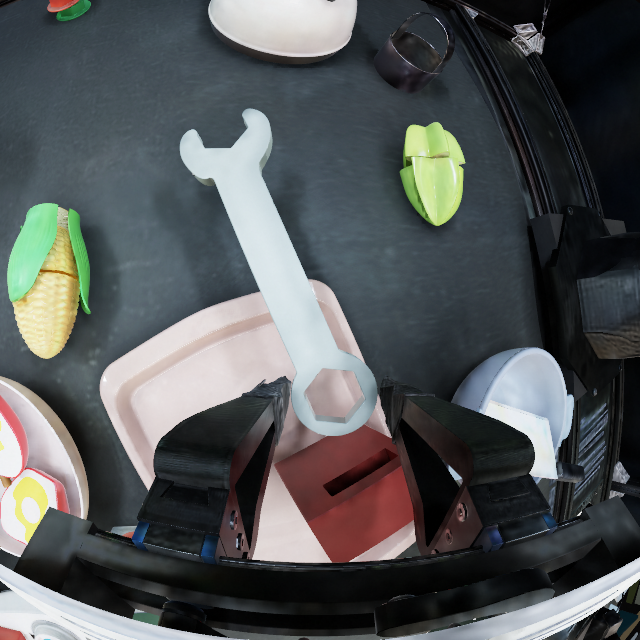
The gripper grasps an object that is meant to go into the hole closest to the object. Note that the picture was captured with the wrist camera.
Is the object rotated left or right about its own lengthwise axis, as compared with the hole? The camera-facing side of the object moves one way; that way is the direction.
Left

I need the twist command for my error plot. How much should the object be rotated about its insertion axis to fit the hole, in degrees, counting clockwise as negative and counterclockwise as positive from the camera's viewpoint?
17°

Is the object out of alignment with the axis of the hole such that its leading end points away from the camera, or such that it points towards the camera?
Towards

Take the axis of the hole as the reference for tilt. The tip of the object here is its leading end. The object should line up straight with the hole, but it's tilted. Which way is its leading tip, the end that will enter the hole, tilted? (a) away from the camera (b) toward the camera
b

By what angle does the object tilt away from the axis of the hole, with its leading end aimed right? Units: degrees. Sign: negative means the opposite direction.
1

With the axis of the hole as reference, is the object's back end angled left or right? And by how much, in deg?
1° left

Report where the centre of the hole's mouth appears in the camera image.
(360, 471)

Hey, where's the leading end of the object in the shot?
(350, 429)

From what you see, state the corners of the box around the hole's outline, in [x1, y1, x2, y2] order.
[322, 447, 398, 496]

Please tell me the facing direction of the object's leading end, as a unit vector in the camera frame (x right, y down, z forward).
[0.41, 0.91, 0.03]

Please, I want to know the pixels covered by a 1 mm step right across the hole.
2.1

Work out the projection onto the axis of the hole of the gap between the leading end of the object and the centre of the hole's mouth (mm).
23.2

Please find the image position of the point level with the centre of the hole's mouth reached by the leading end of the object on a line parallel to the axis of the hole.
(367, 468)

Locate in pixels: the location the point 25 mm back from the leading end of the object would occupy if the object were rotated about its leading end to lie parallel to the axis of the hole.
(329, 381)
